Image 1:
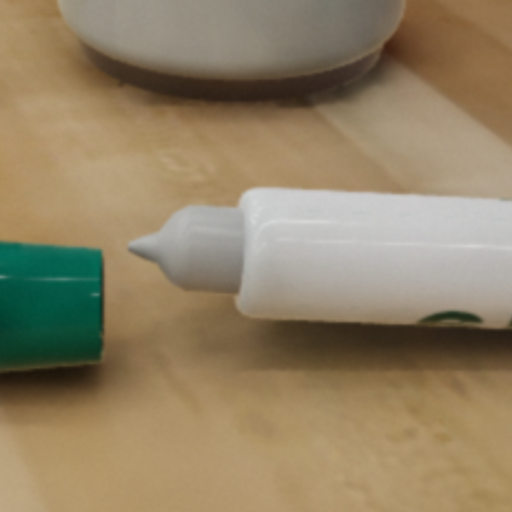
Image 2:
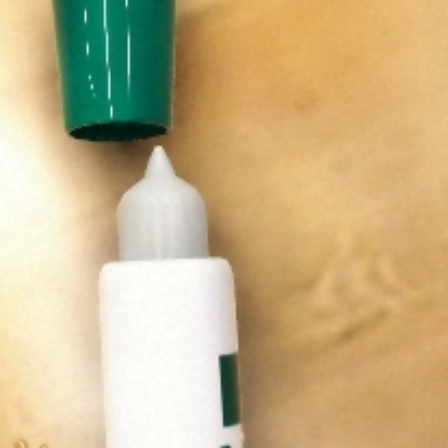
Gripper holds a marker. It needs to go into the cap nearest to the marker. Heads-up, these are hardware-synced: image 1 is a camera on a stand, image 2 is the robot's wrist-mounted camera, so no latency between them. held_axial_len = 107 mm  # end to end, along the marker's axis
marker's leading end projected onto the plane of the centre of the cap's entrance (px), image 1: (102, 246)
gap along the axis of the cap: 3.4 mm
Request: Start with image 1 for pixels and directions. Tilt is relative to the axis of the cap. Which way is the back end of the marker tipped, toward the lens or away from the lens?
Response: Away from the lens
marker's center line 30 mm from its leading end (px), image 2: (171, 376)
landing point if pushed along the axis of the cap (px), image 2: (157, 122)
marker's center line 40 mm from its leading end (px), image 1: (421, 259)
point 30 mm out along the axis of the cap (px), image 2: (126, 351)
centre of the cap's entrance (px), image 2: (118, 132)
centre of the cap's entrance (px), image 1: (102, 305)
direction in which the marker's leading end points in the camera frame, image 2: [-0.04, -0.99, 0.13]
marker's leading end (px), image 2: (158, 146)
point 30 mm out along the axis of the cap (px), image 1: (328, 303)
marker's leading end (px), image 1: (128, 246)
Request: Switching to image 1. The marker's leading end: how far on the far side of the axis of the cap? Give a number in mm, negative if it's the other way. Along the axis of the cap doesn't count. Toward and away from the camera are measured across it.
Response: 1.9
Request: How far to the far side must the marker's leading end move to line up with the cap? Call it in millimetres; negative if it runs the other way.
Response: -1.9
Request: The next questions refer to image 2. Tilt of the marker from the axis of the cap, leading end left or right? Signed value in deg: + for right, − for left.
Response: -1
